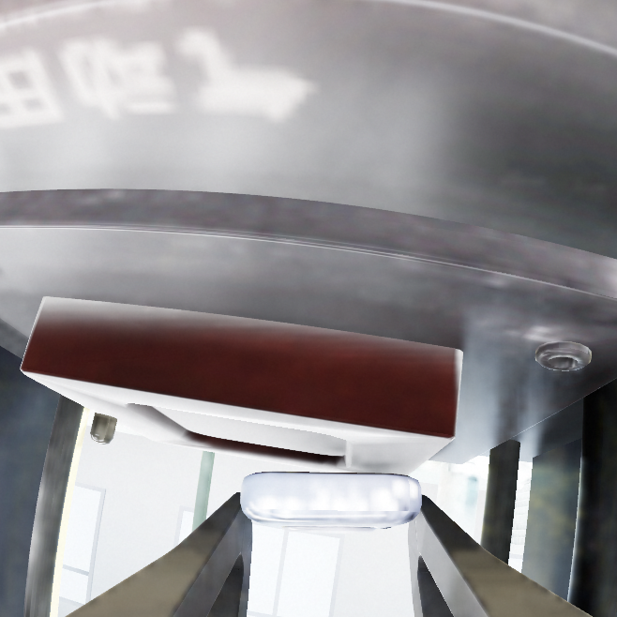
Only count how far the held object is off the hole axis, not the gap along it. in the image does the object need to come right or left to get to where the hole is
left

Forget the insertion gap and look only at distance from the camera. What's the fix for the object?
Move it toward the camera.

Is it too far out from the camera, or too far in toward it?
Too far out from the camera, 4.4 mm.

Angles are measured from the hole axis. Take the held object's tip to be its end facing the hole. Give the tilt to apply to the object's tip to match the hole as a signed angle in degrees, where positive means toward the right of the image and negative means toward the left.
+8°

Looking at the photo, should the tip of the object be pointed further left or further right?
It should be pointed further right.

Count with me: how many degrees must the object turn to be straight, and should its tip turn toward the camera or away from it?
3 degrees, toward the camera.
